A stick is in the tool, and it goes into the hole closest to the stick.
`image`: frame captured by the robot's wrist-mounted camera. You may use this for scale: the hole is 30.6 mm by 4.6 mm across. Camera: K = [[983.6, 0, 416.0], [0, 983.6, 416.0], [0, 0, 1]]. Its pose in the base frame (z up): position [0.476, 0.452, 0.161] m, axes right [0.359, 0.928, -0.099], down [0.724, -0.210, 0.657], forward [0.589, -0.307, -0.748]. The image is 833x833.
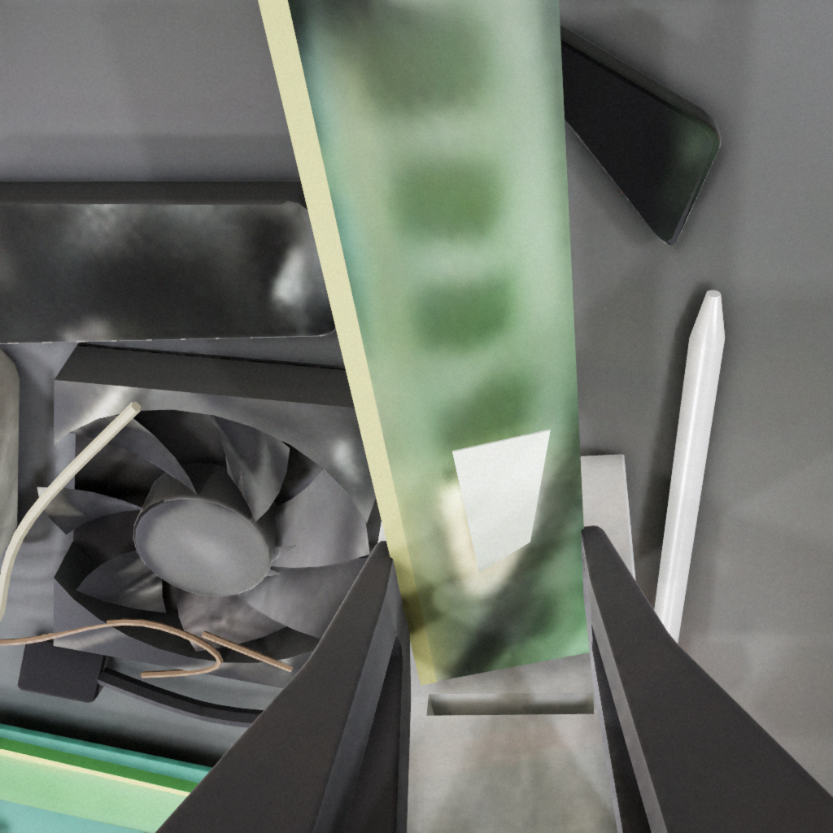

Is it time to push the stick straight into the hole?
No. Twist the stick 12.6° clockwise, as seen from its rear end. Then push it straight in.

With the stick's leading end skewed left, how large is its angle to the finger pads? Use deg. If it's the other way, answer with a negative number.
-0.4

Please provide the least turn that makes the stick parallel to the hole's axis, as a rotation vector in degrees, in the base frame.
[0, 0, 1]

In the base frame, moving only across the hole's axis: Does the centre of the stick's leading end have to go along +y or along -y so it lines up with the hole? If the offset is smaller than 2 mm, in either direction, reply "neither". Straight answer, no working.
neither

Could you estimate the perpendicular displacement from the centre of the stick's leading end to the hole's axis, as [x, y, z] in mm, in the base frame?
[-0.1, -0.2, 0.0]

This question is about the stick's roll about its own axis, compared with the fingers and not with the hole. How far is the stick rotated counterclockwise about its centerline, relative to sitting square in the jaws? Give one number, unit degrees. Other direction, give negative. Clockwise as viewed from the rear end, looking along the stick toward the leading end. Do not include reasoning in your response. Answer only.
8.5

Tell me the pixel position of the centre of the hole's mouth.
[509, 704]

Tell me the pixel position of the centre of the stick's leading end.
[503, 660]

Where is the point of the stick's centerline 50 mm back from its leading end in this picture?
[473, 450]

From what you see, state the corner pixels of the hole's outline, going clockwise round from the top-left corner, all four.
[428, 694], [593, 692], [594, 714], [426, 715]

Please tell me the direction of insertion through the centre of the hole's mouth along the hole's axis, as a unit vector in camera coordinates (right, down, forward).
[0.16, 0.75, 0.64]

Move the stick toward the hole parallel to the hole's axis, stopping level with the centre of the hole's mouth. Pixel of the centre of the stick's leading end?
[510, 704]

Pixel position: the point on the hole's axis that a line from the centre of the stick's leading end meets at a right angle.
[501, 660]
